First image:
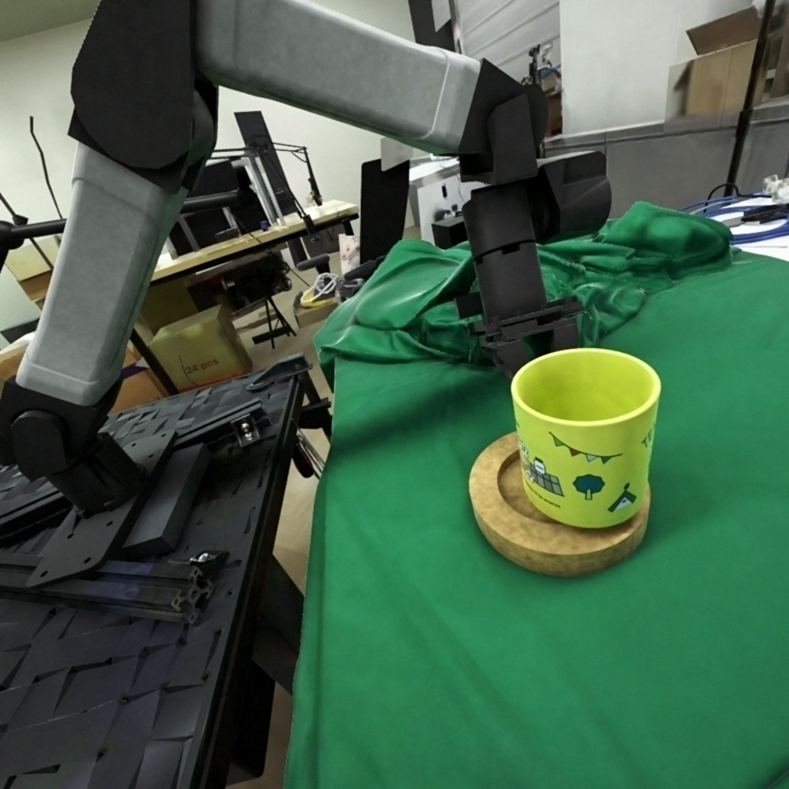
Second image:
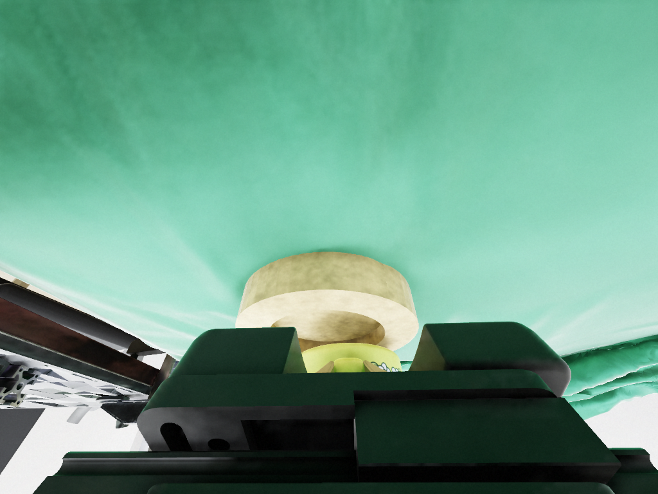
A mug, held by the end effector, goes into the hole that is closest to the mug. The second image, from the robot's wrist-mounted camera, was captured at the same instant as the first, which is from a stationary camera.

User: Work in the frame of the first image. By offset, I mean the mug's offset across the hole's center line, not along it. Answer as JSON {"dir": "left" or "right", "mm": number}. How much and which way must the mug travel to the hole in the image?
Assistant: {"dir": "left", "mm": 21}

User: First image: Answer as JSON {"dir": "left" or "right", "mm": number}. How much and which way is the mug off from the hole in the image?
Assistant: {"dir": "right", "mm": 21}

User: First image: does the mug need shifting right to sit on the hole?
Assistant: no

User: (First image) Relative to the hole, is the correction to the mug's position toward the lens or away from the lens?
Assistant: Away from the lens
